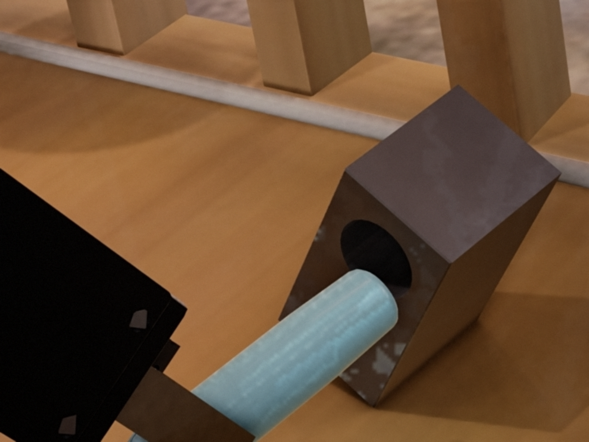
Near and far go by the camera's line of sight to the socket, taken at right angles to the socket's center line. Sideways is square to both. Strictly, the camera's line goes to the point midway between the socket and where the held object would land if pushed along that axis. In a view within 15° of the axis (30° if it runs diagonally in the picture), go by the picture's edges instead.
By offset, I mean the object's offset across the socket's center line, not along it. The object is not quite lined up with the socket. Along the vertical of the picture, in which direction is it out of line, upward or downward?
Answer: Downward
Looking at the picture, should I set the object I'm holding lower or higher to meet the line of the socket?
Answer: higher
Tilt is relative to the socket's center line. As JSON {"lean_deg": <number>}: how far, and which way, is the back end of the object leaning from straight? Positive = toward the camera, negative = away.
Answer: {"lean_deg": -12}
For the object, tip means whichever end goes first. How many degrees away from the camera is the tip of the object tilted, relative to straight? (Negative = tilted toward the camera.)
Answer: -12°
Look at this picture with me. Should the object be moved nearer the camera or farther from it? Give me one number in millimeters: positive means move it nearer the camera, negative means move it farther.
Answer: -12.3 mm
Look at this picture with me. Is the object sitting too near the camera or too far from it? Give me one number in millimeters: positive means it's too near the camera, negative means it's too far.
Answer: +12.3 mm
